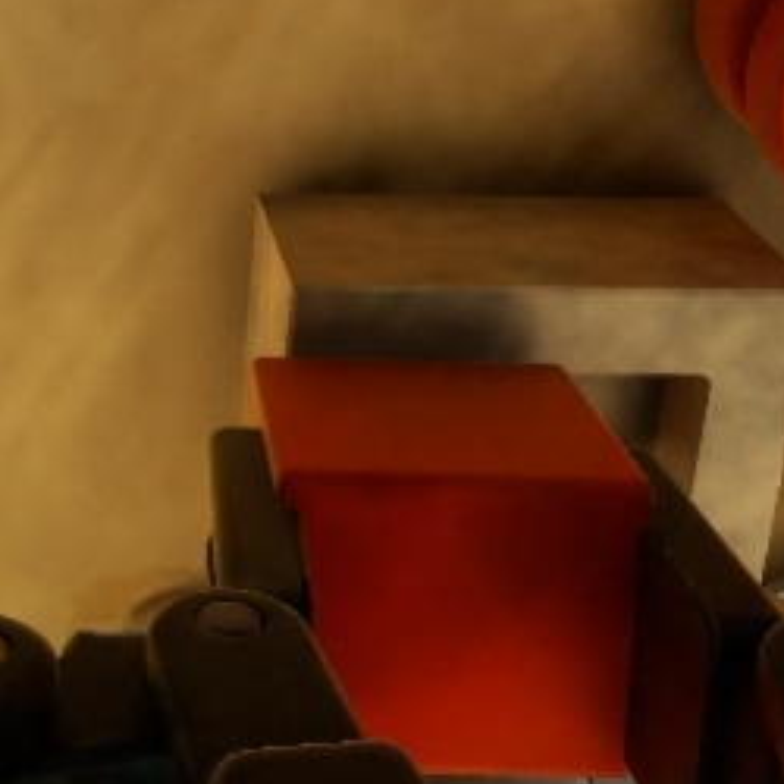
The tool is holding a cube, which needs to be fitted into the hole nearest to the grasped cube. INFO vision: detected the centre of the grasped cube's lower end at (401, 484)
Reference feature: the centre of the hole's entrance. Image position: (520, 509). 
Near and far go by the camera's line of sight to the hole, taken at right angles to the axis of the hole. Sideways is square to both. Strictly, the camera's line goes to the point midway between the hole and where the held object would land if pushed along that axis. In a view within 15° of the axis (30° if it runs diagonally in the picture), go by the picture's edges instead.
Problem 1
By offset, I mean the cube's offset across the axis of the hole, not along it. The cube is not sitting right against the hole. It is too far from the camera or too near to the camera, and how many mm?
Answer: Too near to the camera, by 12.4 mm.
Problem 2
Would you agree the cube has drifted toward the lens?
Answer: Yes
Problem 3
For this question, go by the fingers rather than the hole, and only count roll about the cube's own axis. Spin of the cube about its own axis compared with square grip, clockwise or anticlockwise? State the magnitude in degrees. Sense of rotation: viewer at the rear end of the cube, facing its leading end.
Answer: Anticlockwise, 1 degree
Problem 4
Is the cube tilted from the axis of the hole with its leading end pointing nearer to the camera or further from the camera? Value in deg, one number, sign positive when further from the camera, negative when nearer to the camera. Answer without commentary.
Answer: 12
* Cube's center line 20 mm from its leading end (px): (434, 567)
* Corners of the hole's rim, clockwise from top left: (362, 372), (712, 374), (667, 636), (336, 637)
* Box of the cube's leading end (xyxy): [243, 352, 563, 614]
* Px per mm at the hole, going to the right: 9.0
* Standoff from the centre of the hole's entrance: 4.5 mm
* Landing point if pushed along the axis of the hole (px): (392, 461)
